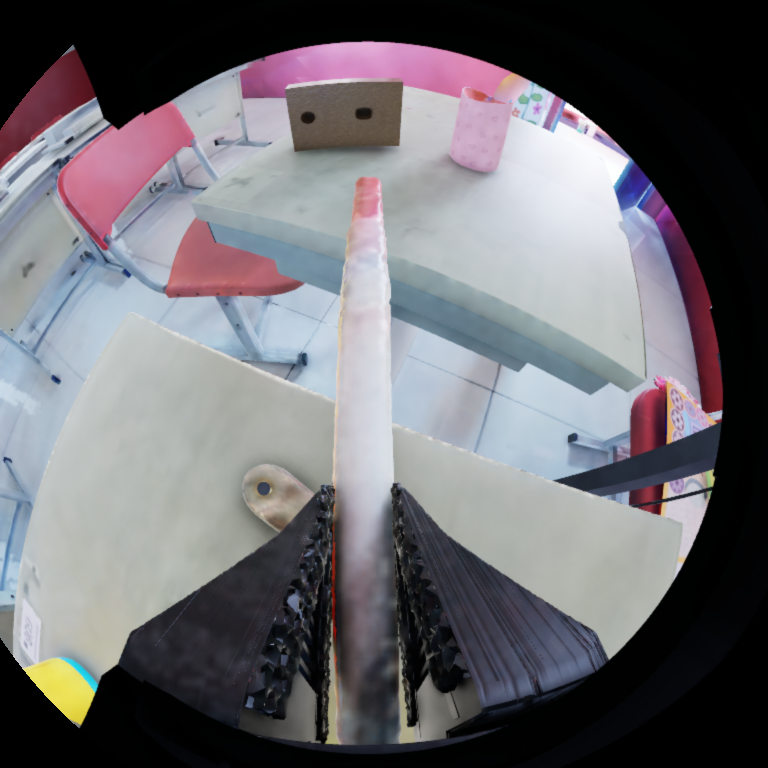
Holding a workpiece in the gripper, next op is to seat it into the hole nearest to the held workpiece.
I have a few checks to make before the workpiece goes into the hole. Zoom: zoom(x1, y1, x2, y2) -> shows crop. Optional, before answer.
zoom(240, 60, 450, 270)
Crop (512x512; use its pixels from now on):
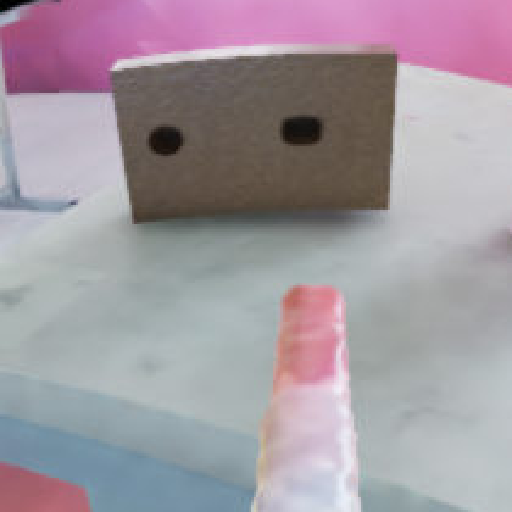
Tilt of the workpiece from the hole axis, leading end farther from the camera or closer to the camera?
farther
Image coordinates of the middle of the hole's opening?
(301, 130)
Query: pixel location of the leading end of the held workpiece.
(313, 306)
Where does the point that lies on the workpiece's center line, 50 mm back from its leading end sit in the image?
(310, 384)
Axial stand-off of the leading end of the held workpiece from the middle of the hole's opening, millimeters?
Hard to tell at this size: roughly 161 to 204 mm. A closer look would settle it.
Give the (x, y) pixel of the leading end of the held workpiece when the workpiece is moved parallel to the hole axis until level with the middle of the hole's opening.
(301, 130)
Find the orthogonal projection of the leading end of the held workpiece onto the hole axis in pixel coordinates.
(313, 306)
